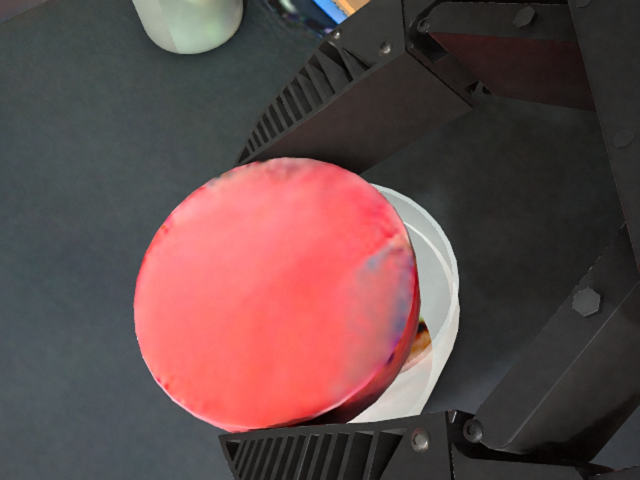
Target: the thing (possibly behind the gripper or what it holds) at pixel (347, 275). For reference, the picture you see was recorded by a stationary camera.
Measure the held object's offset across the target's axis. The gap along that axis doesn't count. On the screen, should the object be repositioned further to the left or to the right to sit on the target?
It should be repositioned further to the right.

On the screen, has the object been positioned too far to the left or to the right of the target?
It has been positioned too far to the left.

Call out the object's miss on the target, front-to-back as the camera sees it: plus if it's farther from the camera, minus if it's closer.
-8.0 mm

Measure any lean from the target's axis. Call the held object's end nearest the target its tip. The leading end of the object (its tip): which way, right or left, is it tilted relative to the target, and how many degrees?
Right, 8°
